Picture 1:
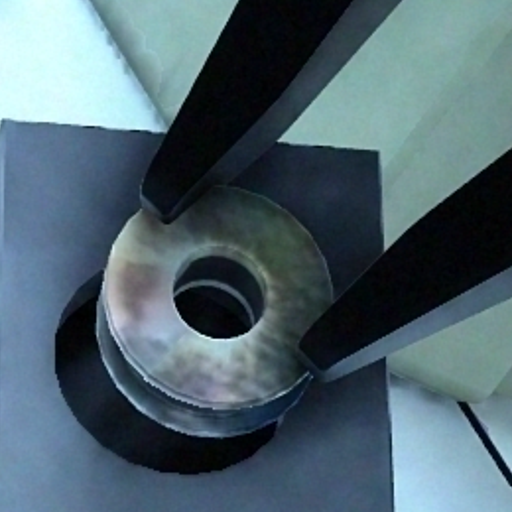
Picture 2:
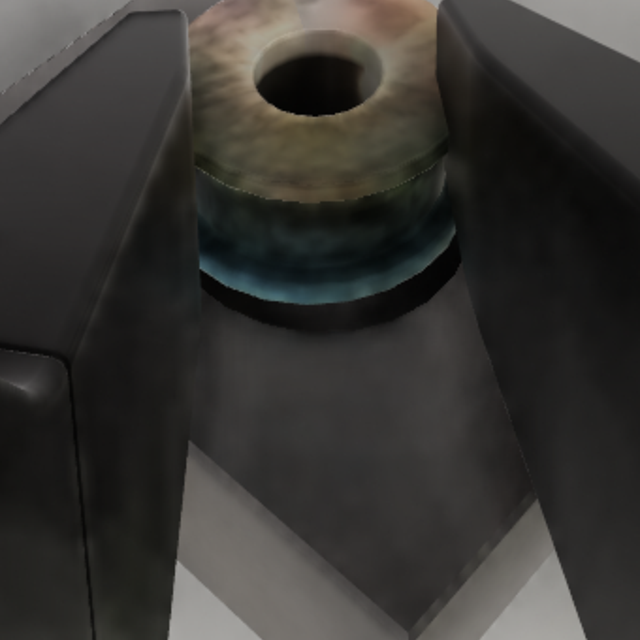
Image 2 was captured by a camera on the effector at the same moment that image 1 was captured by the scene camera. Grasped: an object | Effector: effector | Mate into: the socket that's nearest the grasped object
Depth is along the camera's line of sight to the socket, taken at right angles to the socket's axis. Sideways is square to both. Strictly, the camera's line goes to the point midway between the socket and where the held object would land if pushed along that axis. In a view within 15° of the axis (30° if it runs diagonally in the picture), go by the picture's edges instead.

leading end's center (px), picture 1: [206, 329]
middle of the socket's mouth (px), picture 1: [174, 362]
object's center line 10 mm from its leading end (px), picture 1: [227, 298]
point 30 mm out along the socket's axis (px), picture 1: [236, 223]
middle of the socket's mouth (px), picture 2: [315, 199]
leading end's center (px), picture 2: [315, 188]
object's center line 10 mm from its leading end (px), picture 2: [308, 89]
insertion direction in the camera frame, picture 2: [-0.02, 0.74, 0.67]
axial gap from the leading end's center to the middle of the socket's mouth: 4.8 mm
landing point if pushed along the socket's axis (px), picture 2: [311, 228]
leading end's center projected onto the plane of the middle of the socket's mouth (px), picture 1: [197, 350]
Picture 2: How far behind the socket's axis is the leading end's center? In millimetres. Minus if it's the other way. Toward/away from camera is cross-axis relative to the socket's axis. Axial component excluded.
-2.8
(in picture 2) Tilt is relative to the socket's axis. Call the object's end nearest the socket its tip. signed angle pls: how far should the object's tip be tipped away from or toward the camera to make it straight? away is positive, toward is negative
+5°
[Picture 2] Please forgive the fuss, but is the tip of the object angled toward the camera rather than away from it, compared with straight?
Yes
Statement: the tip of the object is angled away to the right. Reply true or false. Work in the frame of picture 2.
true
